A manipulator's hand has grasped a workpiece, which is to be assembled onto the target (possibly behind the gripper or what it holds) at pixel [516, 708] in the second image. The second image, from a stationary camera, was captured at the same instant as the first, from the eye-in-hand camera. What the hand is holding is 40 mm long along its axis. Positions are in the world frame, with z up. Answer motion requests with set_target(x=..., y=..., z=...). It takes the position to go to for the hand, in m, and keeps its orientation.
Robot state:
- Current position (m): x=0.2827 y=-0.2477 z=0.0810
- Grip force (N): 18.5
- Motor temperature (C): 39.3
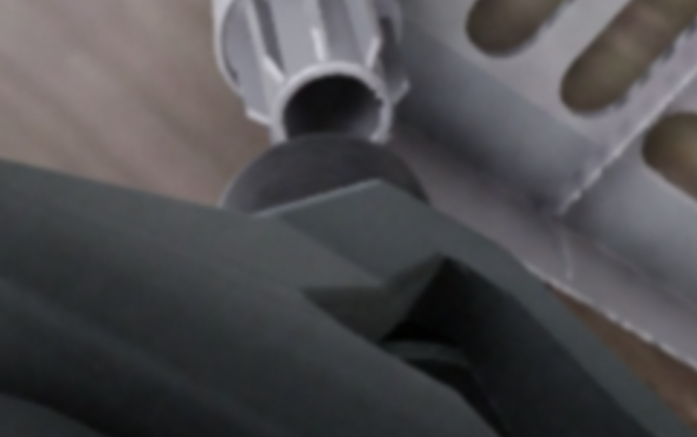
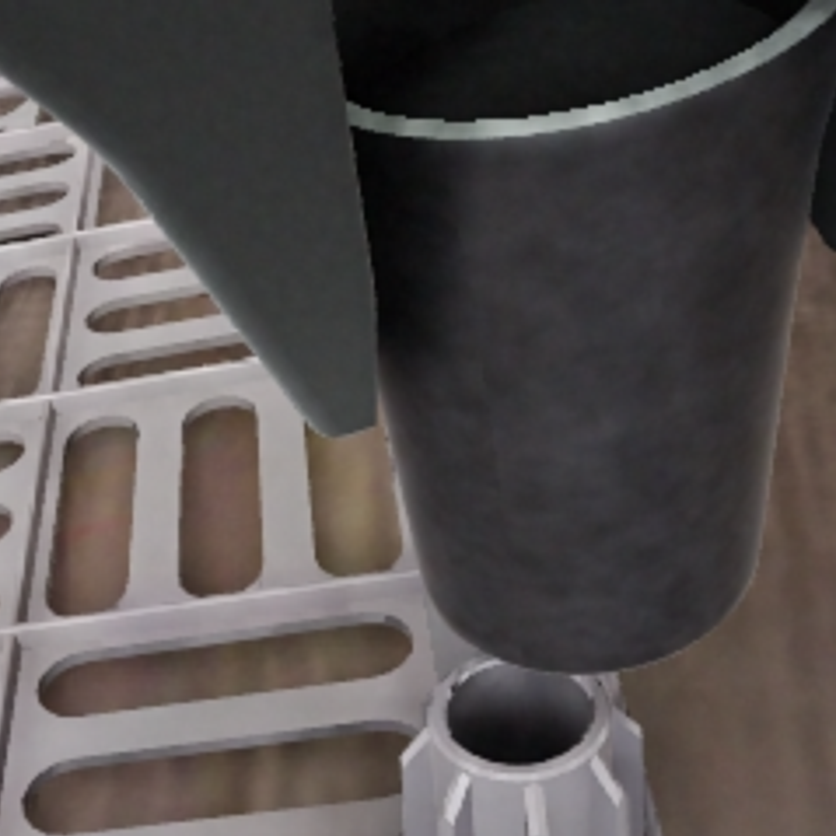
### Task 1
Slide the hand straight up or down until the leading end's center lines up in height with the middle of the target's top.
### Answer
set_target(x=0.2827, y=-0.2477, z=0.0660)
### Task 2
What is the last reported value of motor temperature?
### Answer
39.3 C
